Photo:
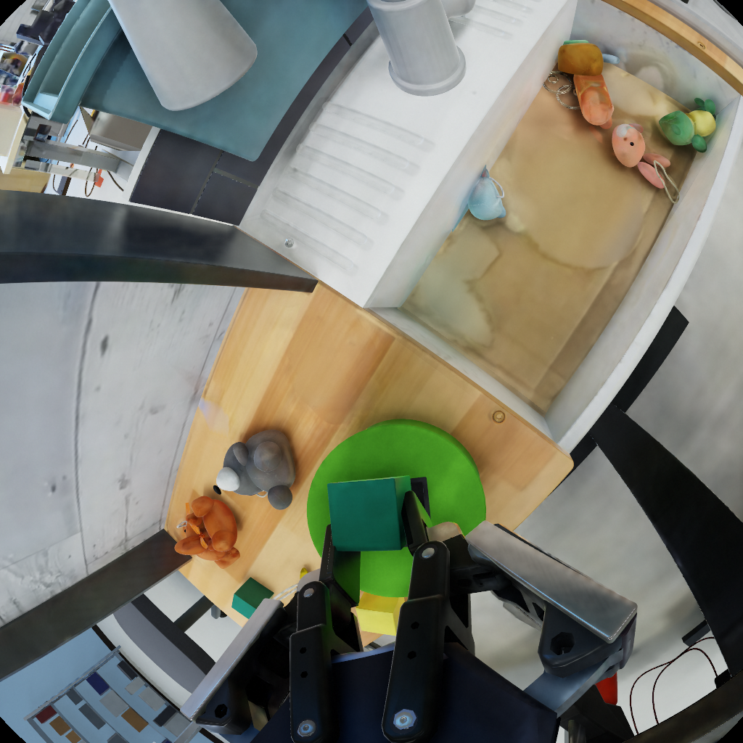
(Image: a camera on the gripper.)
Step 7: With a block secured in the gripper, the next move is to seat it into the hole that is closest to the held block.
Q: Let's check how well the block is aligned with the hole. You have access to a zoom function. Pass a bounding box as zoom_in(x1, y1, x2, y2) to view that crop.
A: zoom_in(300, 430, 460, 590)
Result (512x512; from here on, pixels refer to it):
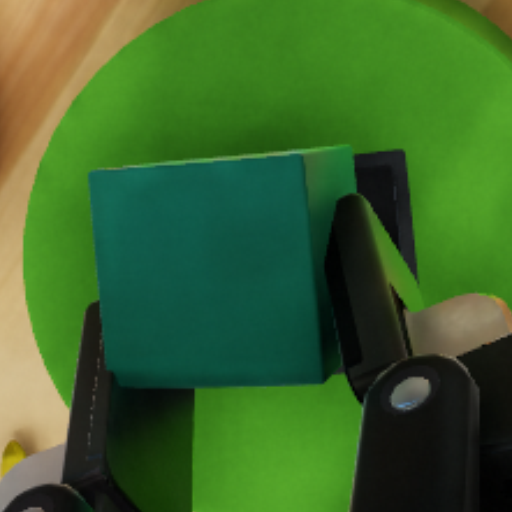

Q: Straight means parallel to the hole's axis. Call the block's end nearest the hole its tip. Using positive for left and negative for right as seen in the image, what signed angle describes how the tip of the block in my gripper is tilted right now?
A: -11°

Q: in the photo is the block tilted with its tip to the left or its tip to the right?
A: right

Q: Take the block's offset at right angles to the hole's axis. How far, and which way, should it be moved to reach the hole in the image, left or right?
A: 5.1 mm right

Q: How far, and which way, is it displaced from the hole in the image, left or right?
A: 5.1 mm left

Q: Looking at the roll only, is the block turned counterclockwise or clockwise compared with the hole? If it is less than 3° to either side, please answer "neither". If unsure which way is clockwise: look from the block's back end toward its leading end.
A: neither

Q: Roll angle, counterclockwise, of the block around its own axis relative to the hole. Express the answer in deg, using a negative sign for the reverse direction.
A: 0

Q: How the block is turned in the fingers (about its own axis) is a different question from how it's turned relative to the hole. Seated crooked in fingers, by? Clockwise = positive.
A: +18°

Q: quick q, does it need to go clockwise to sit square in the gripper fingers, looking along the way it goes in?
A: no

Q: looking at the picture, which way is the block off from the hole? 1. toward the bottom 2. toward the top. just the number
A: 2

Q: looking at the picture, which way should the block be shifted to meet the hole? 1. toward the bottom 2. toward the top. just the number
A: 1

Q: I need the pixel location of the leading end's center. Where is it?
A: (267, 249)

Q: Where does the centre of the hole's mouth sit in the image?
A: (304, 270)

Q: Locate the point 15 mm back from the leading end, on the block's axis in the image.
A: (236, 262)

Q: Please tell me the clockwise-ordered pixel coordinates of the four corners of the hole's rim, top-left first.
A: (198, 183), (392, 164), (410, 353), (217, 369)

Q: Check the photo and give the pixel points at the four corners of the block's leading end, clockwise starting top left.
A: (167, 161), (352, 144), (372, 338), (185, 346)

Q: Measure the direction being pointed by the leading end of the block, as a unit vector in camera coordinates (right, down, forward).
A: [0.32, 0.24, 0.92]

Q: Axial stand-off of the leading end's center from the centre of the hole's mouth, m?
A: Hard to tell when looking along the axis: probably 0.0000 to 0.0180 m. A side view would help.

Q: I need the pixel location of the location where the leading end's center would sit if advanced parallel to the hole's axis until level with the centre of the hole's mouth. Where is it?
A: (271, 243)

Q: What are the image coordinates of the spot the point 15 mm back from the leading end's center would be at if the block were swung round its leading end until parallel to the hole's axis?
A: (256, 264)

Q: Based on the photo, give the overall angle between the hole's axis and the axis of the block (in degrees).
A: 11
